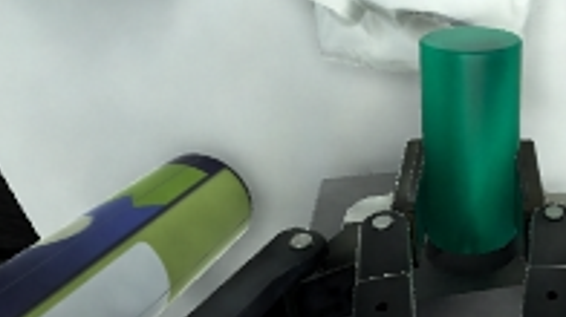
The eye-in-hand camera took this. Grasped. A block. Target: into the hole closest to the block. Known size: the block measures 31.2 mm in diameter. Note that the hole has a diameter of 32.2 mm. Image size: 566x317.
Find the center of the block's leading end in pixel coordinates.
(472, 226)

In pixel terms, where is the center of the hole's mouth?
(471, 244)

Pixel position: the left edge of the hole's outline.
(424, 247)

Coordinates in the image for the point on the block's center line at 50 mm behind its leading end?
(471, 88)

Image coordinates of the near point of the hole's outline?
(472, 276)

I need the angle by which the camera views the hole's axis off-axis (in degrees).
54 deg

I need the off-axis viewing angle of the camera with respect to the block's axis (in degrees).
56 deg

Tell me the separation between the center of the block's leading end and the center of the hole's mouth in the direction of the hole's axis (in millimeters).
7.0 mm

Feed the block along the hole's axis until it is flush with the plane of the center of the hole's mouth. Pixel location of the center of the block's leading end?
(472, 244)

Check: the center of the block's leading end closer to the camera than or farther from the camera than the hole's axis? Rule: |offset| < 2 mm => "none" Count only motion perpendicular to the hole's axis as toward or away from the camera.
none
